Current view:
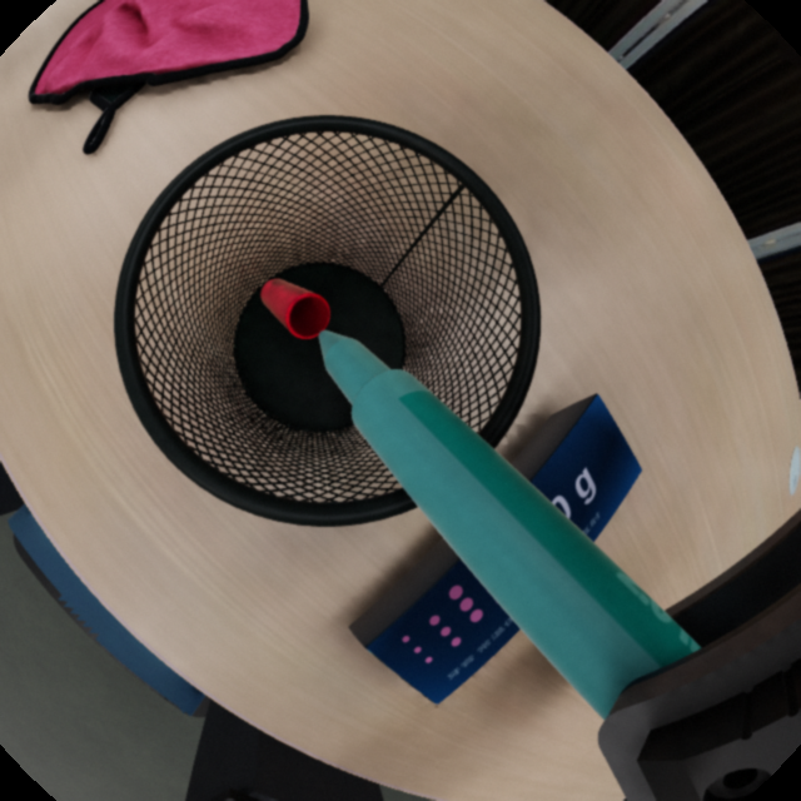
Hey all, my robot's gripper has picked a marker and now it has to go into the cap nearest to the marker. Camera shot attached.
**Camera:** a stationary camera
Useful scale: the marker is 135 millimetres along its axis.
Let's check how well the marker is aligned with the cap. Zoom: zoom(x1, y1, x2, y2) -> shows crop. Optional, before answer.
zoom(230, 240, 380, 390)
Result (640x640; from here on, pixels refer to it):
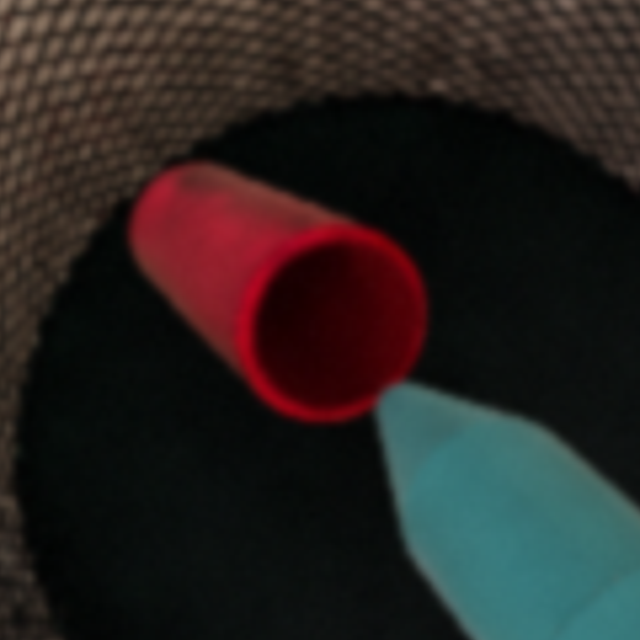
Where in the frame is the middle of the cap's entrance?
(336, 326)
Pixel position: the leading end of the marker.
(396, 402)
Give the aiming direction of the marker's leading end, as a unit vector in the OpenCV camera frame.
[-0.52, -0.53, 0.66]
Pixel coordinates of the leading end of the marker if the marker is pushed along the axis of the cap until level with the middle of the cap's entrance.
(281, 317)
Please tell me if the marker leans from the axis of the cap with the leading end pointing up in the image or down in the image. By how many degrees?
up, 6°
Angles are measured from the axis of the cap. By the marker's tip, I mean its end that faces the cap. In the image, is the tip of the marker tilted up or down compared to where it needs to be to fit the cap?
up
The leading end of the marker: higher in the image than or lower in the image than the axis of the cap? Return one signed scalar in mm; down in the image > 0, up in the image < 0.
-1.8
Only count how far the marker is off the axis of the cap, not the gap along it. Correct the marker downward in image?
Yes
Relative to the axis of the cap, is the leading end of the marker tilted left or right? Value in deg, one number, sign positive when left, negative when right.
-2
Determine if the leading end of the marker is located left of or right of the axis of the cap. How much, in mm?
left, 4.5 mm
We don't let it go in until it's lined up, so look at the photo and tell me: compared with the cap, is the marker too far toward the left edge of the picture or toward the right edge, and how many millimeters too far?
Toward the left edge, 4.5 mm
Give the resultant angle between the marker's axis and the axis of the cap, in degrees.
7°
